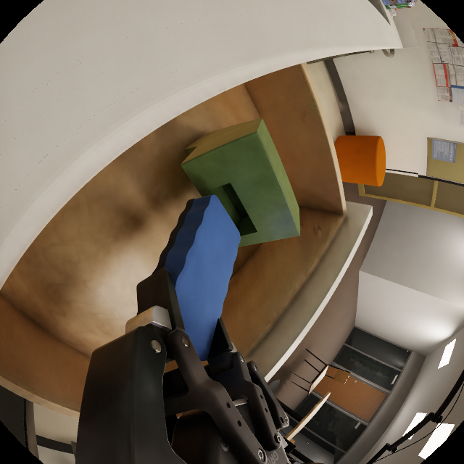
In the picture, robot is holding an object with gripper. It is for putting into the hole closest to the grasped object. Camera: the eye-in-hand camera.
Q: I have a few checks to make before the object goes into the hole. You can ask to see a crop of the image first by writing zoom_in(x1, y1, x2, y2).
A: zoom_in(110, 130, 360, 380)
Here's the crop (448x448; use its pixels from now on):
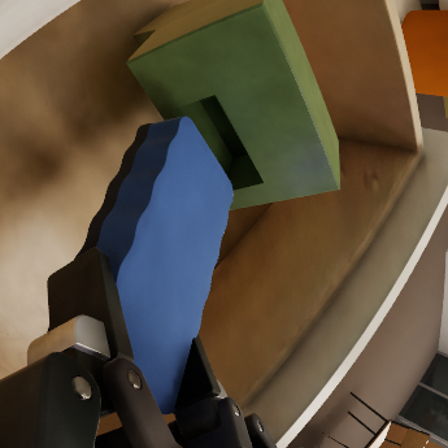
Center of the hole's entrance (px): (220, 148)
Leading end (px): (192, 156)
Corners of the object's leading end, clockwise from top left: (145, 122), (189, 112), (234, 186), (194, 190)
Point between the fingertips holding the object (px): (126, 295)
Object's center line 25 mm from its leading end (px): (175, 200)
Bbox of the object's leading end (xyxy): [145, 112, 234, 190]
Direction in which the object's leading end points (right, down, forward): [0.23, -0.77, 0.59]
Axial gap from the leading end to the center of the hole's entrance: 11 mm

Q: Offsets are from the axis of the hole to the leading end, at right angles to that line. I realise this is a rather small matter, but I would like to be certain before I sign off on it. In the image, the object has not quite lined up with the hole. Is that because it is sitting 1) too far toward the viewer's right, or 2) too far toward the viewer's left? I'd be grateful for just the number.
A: 2

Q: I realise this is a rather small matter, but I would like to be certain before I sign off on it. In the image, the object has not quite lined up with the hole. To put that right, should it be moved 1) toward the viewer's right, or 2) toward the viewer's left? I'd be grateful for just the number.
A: 1

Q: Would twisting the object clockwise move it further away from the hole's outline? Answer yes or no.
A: Yes

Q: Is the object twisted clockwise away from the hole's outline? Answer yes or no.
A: Yes

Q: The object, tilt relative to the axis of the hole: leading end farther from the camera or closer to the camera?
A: Closer
